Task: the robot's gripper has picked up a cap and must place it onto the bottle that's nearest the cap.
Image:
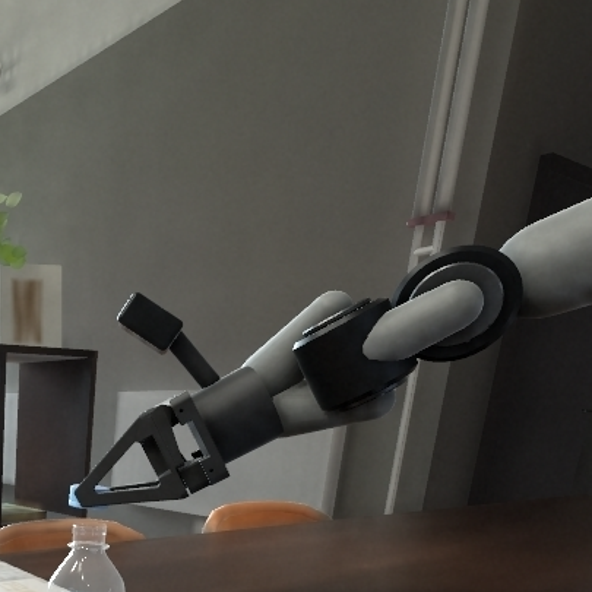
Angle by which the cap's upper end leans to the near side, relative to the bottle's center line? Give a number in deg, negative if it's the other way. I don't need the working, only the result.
0

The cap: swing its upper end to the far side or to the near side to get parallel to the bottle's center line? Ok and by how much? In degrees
0°

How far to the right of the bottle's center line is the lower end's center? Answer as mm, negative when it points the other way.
-2

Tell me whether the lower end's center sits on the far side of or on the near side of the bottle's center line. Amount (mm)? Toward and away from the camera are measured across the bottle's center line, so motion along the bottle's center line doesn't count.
Hard to tell from this view: somewhere between 20 mm to the near side and 10 mm to the far side. A closer look or another angle would help.
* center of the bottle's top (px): x=89, y=525
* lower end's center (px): x=88, y=506
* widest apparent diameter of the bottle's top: 35 px
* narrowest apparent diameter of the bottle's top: 5 px
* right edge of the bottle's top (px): x=107, y=525
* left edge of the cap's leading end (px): x=68, y=504
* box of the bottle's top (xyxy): [72, 522, 107, 527]
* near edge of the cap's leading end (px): x=88, y=509
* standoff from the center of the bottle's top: 14 mm
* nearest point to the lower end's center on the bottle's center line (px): x=91, y=507
